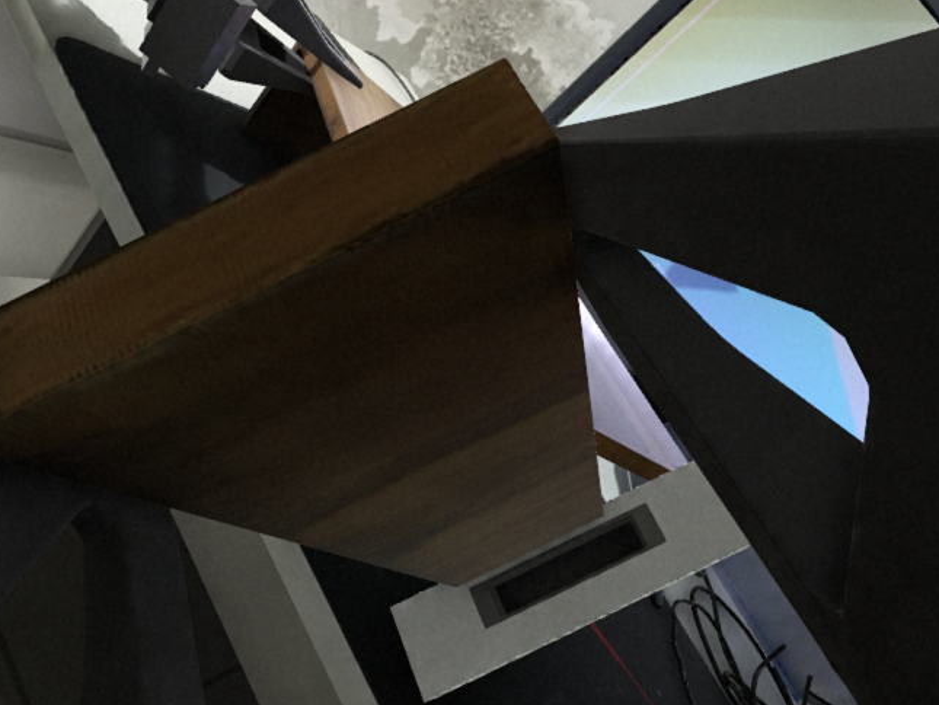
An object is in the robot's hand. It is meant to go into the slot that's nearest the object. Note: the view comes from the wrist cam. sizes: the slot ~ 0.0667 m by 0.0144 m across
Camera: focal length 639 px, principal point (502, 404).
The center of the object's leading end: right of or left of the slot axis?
Left
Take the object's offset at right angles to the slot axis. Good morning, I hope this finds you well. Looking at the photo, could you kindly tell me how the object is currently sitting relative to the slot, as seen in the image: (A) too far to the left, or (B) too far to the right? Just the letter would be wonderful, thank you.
A
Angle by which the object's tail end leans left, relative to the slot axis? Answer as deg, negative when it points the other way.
0
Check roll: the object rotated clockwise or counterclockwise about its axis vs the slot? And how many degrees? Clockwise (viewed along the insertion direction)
0 deg
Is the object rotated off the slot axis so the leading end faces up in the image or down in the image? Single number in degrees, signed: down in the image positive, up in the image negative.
1
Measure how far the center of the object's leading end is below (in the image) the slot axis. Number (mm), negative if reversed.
-10
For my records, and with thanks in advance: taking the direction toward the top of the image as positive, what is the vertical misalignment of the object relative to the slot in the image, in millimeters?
+10 mm
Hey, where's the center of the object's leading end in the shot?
(523, 537)
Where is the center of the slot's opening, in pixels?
(566, 565)
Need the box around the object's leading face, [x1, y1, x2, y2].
[443, 486, 604, 588]
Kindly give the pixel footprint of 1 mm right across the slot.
2.4
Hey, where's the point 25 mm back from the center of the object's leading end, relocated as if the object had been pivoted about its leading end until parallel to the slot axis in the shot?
(513, 528)
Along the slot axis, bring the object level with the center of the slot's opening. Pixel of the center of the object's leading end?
(527, 541)
